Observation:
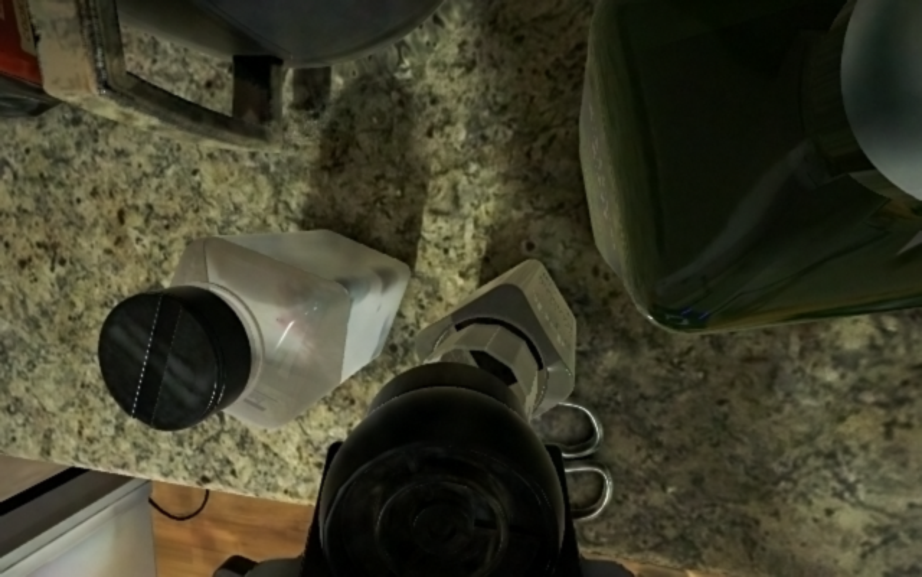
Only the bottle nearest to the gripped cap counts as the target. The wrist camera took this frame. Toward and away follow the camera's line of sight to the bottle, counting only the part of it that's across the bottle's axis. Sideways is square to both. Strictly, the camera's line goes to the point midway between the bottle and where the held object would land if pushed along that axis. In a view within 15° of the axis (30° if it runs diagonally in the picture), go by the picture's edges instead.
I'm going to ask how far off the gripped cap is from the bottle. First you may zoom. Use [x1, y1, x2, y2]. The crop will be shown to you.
[230, 237, 570, 577]
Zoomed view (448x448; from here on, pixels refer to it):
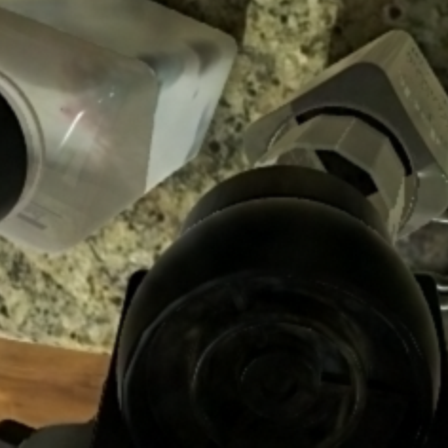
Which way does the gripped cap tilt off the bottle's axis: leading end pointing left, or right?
left
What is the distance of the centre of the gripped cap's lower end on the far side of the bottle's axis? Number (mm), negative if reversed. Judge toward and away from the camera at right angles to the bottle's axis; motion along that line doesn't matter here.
+0.2
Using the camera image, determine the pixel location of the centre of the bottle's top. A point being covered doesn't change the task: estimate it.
(313, 221)
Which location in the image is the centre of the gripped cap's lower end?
(284, 268)
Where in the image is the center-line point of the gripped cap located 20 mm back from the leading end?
(281, 327)
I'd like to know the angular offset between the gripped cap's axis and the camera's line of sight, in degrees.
31°
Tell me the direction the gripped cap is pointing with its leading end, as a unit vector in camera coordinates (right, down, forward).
[0.00, -0.23, 0.97]
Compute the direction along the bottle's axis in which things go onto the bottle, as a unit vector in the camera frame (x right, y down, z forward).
[0.23, -0.15, 0.96]
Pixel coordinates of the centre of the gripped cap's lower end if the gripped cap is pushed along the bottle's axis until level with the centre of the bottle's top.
(312, 221)
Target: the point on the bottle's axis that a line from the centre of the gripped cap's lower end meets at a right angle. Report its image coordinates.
(286, 268)
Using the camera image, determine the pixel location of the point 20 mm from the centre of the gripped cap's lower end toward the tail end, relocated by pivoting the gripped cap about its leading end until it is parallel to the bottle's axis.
(255, 318)
